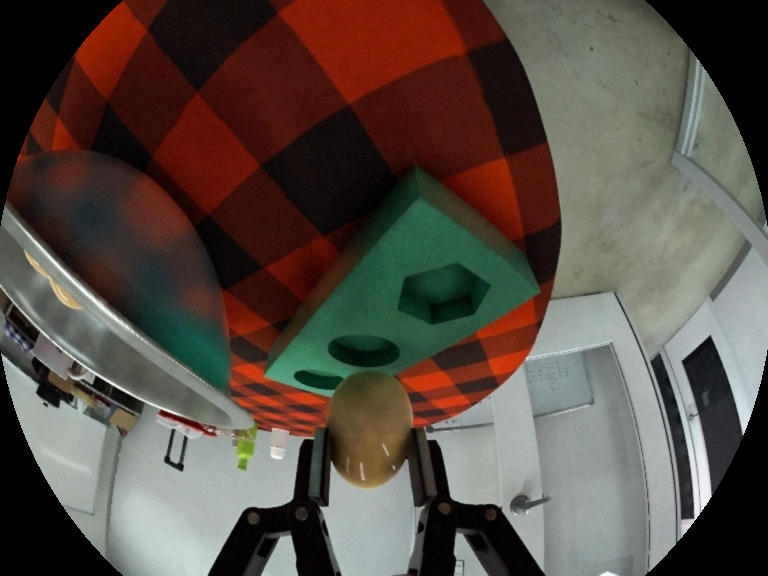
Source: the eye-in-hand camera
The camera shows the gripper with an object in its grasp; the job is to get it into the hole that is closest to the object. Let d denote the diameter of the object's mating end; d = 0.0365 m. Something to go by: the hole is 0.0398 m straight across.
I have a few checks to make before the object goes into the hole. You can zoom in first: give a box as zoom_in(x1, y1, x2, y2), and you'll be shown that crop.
zoom_in(250, 300, 500, 550)
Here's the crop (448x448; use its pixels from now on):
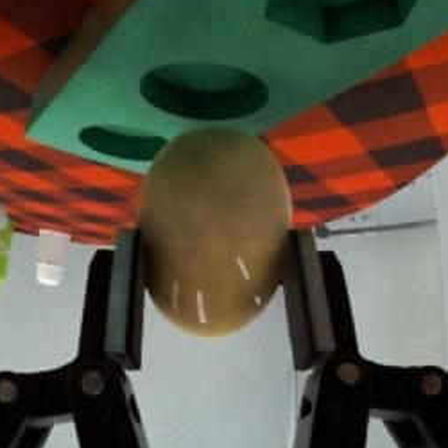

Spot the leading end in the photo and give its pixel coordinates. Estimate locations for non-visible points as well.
(220, 124)

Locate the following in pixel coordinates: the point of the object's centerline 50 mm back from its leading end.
(210, 288)

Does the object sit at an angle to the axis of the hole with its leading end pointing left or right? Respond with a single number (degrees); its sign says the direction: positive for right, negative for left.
0

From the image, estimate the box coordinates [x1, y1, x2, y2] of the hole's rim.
[138, 61, 269, 120]

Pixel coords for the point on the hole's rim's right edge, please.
(269, 98)

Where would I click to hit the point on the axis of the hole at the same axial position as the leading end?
(201, 123)

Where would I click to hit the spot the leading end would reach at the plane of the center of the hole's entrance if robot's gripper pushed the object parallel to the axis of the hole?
(222, 95)

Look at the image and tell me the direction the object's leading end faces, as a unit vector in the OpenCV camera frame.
[0.06, -0.93, 0.36]

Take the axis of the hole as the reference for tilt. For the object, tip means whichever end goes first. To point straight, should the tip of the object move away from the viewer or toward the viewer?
away

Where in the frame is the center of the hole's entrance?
(203, 94)
